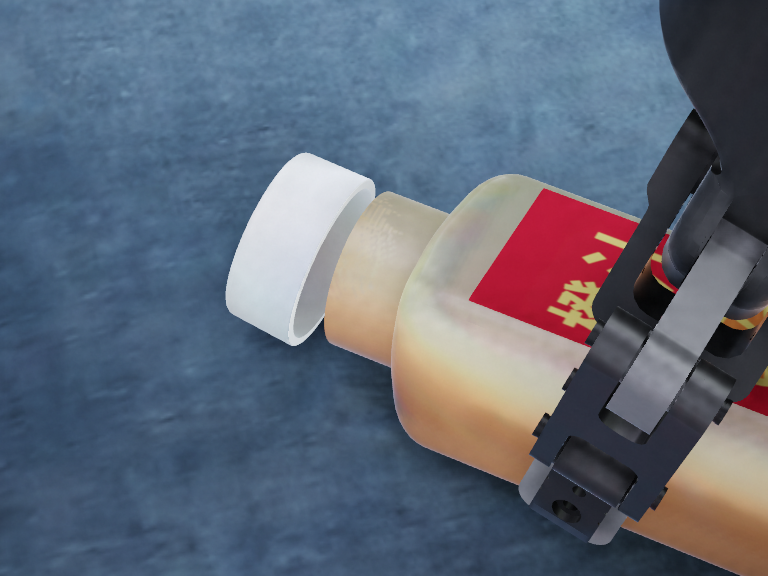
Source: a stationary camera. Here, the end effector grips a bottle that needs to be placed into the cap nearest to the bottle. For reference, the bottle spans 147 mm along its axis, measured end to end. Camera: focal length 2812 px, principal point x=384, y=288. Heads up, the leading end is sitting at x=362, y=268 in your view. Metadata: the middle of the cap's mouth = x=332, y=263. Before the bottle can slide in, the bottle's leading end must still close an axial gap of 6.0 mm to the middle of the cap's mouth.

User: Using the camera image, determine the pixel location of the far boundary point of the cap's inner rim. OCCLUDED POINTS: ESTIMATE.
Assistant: x=348, y=270

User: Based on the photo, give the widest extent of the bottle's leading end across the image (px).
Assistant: 162

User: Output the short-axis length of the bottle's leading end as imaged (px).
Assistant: 49

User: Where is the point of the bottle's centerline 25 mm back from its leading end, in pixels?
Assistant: x=467, y=308

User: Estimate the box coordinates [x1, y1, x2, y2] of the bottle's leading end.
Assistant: [324, 191, 398, 344]

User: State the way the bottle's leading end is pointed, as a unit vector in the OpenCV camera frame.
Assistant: [-0.89, -0.35, 0.29]

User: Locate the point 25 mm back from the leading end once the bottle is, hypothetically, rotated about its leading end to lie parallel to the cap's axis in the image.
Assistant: x=465, y=317

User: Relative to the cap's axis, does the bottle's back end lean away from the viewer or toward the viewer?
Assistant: Toward

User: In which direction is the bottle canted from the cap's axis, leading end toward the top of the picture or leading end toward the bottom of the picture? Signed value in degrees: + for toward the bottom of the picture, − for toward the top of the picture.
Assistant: 4

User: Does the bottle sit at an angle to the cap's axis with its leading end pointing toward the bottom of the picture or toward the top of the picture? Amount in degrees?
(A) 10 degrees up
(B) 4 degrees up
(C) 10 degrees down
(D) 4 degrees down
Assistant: D

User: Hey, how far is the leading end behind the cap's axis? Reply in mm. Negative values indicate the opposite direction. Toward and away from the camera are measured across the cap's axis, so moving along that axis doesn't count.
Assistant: 1
